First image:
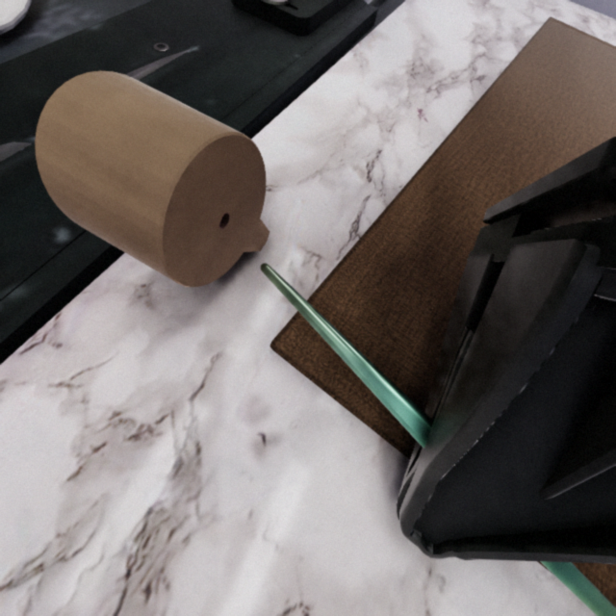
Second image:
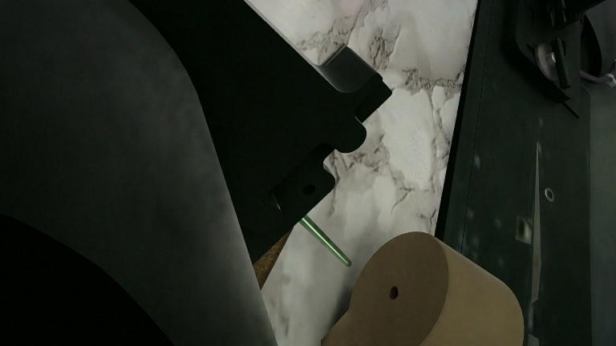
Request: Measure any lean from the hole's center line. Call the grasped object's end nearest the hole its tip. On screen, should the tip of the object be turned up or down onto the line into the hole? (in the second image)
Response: up
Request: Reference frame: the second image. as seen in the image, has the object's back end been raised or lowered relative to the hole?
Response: it's been raised.
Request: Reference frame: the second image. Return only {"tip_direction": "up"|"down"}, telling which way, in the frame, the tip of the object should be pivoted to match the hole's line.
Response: {"tip_direction": "up"}
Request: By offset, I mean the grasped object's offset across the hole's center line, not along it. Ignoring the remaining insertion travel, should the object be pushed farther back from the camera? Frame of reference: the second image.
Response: No.
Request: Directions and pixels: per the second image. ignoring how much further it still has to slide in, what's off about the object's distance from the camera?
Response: it's too far
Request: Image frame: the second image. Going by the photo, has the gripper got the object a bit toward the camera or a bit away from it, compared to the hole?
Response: A bit away from the camera, 7.3 mm.
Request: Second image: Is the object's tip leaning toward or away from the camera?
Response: It's leaning toward the camera.
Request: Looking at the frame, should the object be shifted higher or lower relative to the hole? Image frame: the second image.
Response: Lower
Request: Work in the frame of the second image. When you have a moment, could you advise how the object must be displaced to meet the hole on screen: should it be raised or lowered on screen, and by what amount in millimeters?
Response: Lowered, 0.9 mm
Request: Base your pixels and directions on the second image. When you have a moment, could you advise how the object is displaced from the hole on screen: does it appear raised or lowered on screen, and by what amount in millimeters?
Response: Raised, 0.9 mm
